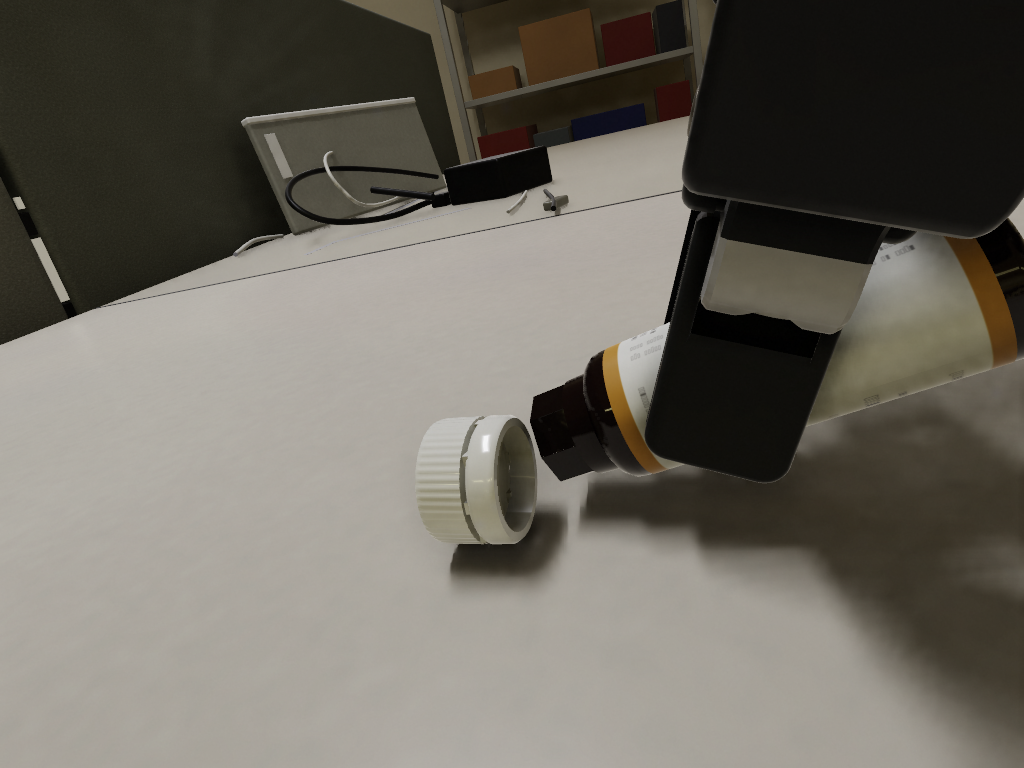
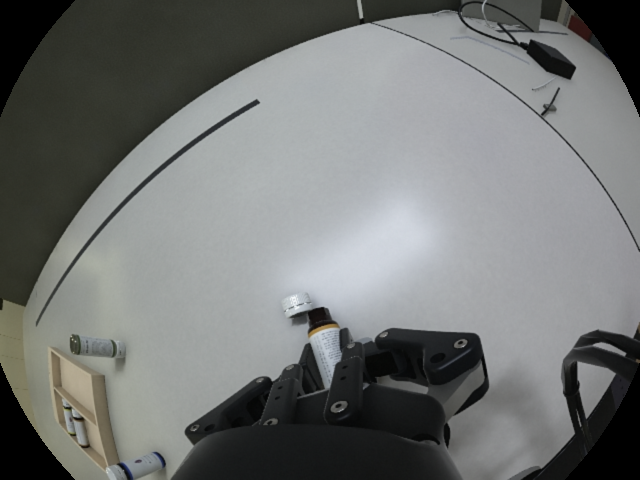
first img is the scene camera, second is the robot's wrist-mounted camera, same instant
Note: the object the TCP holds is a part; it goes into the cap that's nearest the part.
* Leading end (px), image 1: [553, 437]
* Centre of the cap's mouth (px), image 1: [517, 478]
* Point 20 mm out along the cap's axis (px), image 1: [630, 475]
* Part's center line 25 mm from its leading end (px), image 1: [677, 393]
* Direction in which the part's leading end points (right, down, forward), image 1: [-0.84, 0.35, 0.42]
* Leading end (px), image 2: [317, 312]
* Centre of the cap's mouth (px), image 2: [300, 314]
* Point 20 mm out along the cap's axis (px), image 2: [308, 338]
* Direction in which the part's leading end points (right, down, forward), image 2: [-0.30, -0.69, 0.66]
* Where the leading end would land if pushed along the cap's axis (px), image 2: [315, 308]
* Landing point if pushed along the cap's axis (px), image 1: [536, 438]
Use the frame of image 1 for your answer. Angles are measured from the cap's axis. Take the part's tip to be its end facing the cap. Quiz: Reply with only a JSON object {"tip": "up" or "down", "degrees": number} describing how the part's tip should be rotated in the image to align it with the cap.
{"tip": "up", "degrees": 15}
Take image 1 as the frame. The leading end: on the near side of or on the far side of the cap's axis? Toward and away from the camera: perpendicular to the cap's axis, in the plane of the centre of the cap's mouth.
Far side
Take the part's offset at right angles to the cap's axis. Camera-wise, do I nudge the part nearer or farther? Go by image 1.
nearer
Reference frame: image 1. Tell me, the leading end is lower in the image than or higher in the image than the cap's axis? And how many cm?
0.7 cm higher
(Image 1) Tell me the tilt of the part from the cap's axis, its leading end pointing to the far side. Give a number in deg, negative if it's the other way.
7
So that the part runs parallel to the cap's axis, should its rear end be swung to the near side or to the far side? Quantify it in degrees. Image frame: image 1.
7 degrees to the far side
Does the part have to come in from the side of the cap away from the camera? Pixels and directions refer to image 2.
No
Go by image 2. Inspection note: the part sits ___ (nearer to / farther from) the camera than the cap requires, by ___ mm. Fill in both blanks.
Nearer to, 4 mm
